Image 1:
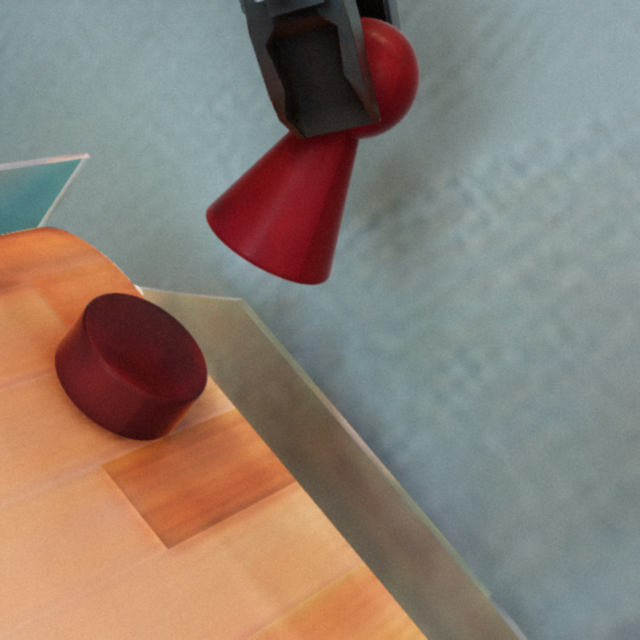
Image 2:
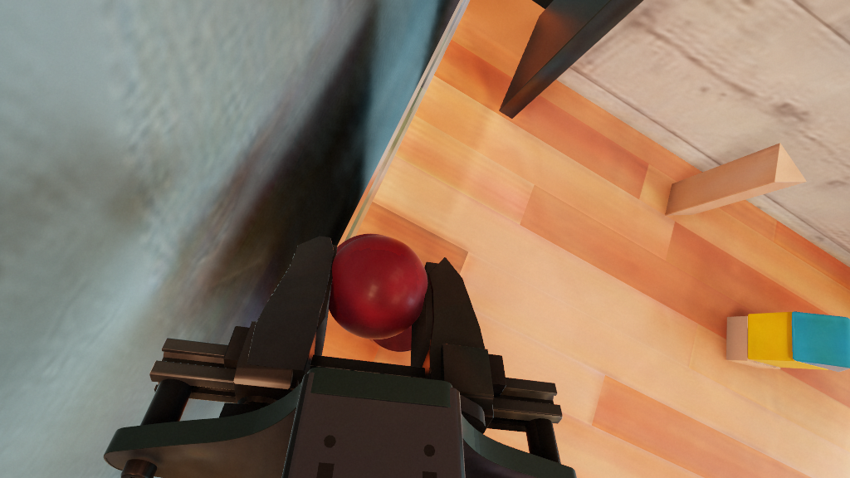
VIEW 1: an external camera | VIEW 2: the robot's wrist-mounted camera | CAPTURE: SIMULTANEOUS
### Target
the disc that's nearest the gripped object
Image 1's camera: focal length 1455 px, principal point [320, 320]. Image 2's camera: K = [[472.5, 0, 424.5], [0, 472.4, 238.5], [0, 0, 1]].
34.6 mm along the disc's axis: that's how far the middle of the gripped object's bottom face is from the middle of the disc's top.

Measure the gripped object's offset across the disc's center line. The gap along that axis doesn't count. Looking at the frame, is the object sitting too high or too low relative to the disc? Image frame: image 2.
Too high

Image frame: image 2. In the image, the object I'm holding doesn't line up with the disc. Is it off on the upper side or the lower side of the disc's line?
upper

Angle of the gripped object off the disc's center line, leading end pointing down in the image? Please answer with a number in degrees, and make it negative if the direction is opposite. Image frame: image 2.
-9

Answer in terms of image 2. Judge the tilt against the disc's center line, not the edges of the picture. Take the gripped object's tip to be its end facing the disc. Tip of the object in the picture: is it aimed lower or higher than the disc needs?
higher

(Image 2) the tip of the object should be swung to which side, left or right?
left

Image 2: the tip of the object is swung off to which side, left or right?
right
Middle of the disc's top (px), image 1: [148, 345]
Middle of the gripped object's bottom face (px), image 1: [266, 246]
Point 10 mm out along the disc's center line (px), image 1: [166, 322]
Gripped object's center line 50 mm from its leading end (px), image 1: [353, 92]
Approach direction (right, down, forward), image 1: [-0.58, 0.65, 0.50]
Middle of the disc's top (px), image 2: [401, 310]
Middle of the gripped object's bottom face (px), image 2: [370, 280]
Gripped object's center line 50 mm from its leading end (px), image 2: [376, 286]
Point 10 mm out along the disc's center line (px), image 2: [407, 309]
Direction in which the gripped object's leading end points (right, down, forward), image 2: [-0.15, 0.05, 0.99]
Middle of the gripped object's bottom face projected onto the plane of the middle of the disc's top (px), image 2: [355, 289]
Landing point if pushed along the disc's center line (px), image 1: [200, 326]

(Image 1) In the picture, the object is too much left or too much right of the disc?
Too much right

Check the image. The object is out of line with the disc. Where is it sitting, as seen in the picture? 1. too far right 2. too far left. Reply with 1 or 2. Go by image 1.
1
